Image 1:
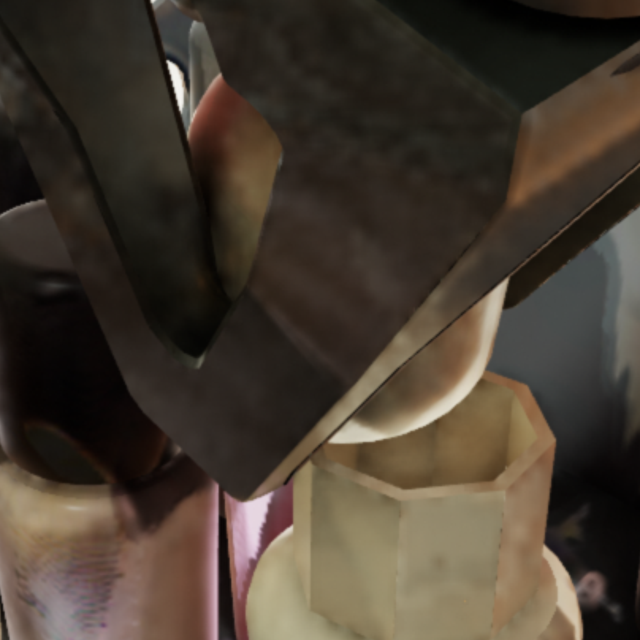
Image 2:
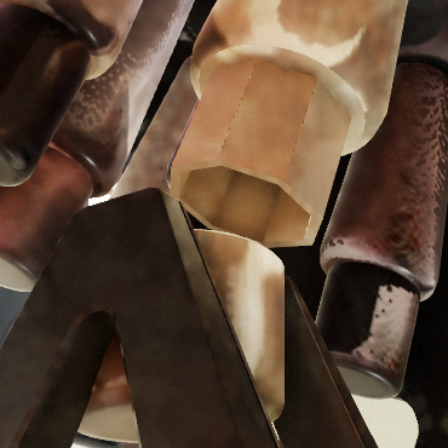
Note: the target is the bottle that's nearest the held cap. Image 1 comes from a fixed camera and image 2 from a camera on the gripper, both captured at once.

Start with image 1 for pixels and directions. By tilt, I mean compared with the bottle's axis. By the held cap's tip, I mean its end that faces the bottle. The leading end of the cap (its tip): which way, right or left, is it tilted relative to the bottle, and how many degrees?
Left, 5°

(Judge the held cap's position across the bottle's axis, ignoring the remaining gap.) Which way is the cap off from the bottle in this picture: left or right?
left

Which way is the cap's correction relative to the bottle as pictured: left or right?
Right

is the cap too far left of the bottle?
yes

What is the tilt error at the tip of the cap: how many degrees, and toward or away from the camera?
18° away from the camera

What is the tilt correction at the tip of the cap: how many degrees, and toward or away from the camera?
18° toward the camera

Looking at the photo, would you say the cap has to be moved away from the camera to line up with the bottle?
No
